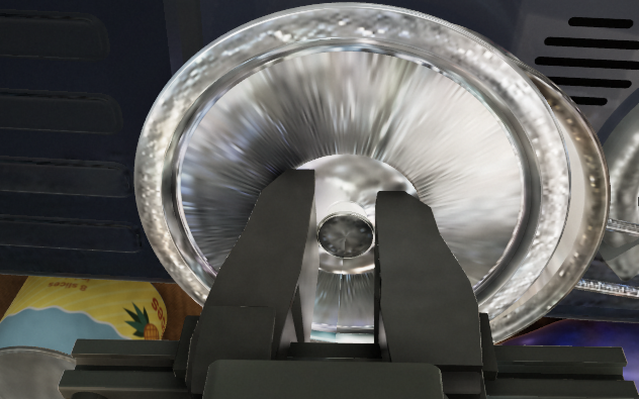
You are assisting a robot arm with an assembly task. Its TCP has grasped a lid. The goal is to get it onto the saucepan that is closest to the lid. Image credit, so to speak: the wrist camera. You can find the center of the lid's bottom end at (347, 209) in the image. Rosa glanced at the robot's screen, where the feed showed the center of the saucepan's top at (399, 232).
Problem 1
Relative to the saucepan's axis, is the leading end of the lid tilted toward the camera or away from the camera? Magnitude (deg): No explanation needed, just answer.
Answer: 0°

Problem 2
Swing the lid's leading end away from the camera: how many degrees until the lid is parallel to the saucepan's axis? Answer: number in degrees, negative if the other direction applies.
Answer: 0

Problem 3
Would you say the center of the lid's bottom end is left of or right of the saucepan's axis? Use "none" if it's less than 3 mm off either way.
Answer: left

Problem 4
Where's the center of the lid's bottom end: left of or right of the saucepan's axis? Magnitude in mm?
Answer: left, 12 mm

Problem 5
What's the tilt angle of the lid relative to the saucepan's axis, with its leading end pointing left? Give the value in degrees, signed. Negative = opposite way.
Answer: -1

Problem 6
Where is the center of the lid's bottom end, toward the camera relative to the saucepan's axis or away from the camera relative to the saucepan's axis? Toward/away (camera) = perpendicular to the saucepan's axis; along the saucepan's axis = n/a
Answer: toward

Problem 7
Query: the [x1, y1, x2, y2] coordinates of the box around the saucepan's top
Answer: [200, 38, 611, 365]

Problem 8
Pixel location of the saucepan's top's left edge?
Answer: (201, 235)

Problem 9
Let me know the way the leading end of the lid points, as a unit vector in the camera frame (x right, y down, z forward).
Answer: [0.07, -0.59, 0.80]

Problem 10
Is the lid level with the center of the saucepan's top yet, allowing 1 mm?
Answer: yes

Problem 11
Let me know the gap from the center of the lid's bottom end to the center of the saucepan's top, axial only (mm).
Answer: 1 mm

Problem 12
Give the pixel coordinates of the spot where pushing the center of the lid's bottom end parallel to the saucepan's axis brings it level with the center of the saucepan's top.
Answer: (347, 207)
